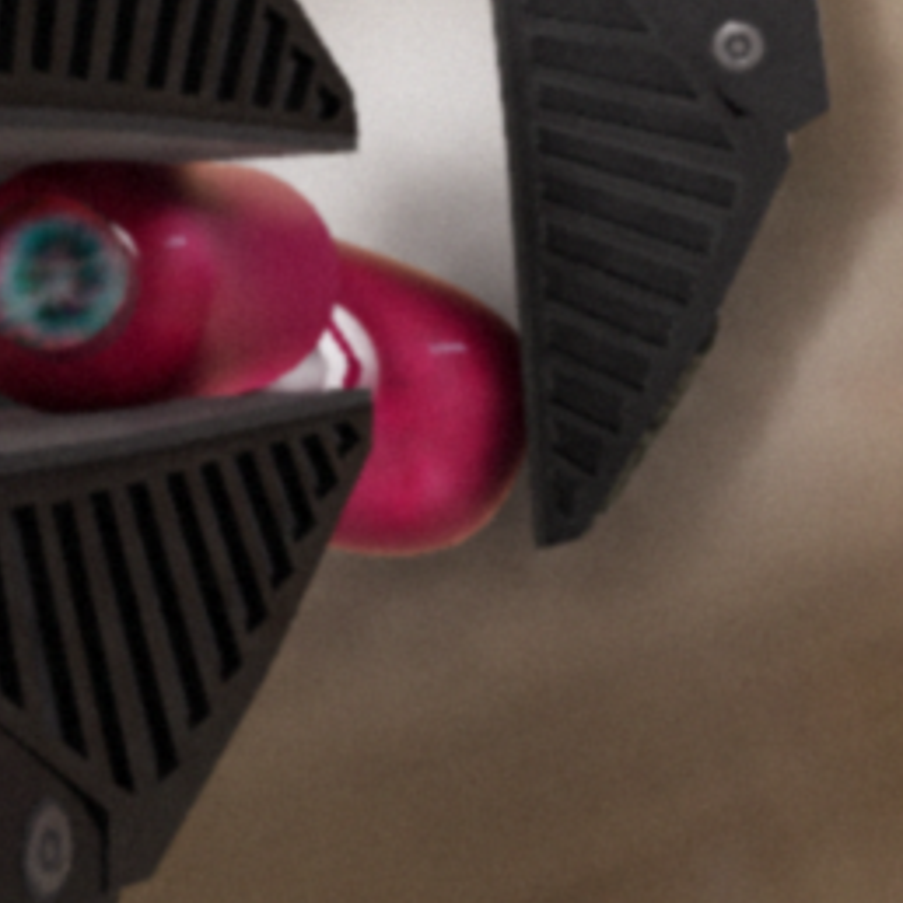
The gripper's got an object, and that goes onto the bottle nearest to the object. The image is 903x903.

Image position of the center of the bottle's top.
[267, 374]
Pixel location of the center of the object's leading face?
[223, 278]
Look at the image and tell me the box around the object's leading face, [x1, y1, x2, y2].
[104, 163, 341, 393]
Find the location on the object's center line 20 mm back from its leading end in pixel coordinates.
[141, 283]
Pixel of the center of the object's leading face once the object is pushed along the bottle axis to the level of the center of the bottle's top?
[294, 303]
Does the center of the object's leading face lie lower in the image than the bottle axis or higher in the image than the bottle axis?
higher
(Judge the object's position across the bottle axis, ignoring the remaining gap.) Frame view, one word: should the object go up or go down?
down
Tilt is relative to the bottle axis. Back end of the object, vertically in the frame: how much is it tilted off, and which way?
5°, down
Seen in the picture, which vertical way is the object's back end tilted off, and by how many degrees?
Down, 5°
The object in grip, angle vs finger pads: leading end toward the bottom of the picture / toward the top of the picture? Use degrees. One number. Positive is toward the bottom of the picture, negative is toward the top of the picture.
0
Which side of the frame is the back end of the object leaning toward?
Left
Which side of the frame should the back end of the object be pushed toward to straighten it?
Right
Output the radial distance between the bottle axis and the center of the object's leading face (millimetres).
7
